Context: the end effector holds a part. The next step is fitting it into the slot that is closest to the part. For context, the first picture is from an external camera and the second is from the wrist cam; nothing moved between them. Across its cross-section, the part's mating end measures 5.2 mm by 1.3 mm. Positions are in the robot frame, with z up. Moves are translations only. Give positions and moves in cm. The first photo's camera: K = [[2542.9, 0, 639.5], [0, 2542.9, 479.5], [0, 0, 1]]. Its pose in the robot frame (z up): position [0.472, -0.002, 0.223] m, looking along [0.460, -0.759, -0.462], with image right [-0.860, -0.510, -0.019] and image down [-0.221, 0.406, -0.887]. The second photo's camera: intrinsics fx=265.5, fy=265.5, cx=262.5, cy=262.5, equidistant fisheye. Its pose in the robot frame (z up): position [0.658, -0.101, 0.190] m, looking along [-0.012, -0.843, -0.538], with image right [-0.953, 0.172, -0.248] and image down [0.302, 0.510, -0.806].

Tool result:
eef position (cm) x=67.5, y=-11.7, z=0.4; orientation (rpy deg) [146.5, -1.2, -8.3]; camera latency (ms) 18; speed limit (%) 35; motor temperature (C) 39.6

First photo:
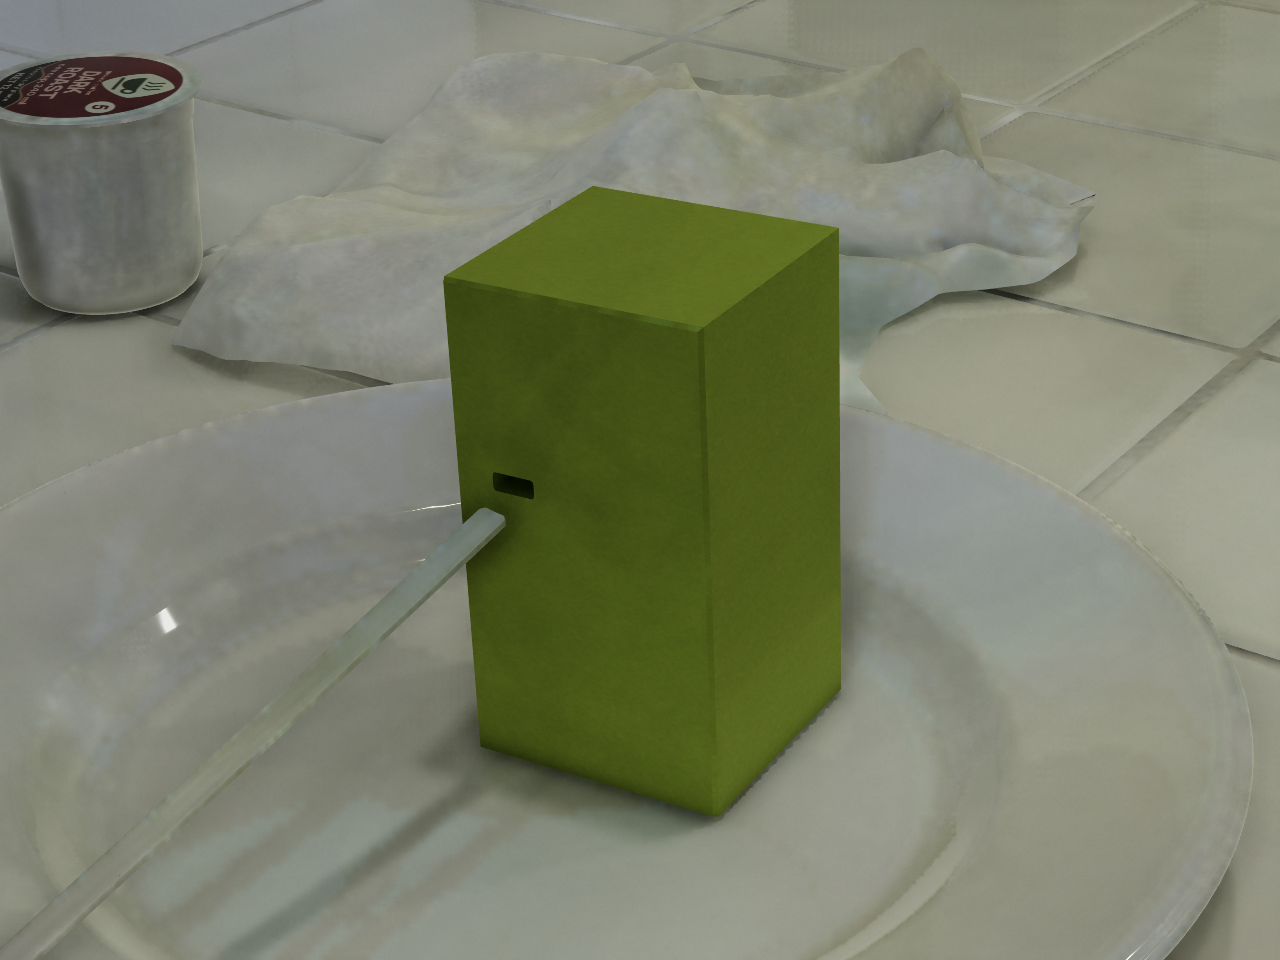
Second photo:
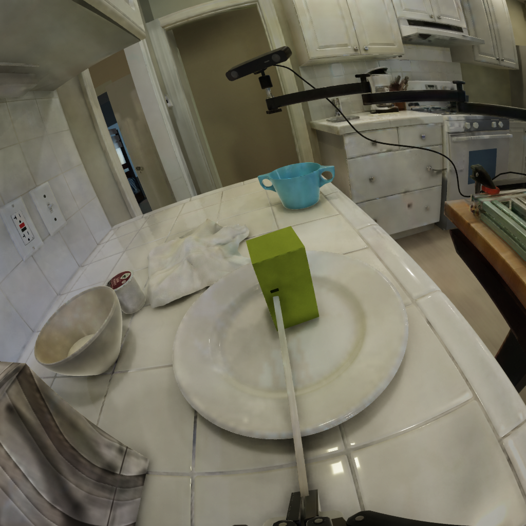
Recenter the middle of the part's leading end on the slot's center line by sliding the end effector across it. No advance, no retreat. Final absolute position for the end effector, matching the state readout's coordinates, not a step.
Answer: x=67.4, y=-11.7, z=0.7
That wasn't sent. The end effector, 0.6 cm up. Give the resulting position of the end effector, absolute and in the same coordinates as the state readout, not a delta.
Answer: x=67.5, y=-11.7, z=1.0
